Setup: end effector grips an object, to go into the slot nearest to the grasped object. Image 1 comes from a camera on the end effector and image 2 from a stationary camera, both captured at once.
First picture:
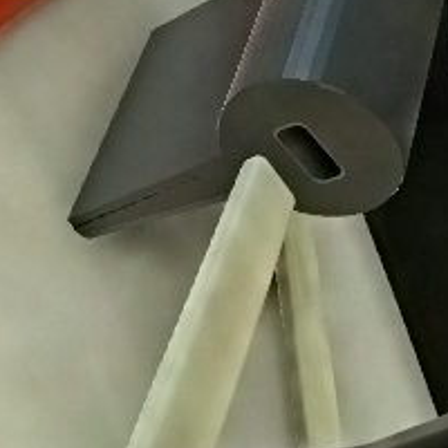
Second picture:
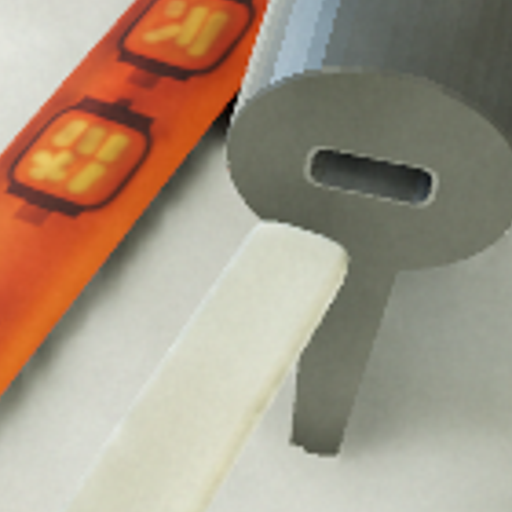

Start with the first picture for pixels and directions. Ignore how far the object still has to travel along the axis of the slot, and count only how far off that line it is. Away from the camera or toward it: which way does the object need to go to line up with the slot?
away
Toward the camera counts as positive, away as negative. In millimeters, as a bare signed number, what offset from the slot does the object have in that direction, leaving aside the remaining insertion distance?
1.8
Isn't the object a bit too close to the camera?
Yes
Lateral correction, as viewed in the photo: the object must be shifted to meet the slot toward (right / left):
Right
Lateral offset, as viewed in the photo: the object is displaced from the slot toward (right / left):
Left
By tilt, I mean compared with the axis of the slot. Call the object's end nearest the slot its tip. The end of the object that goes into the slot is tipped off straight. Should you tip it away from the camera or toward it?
toward
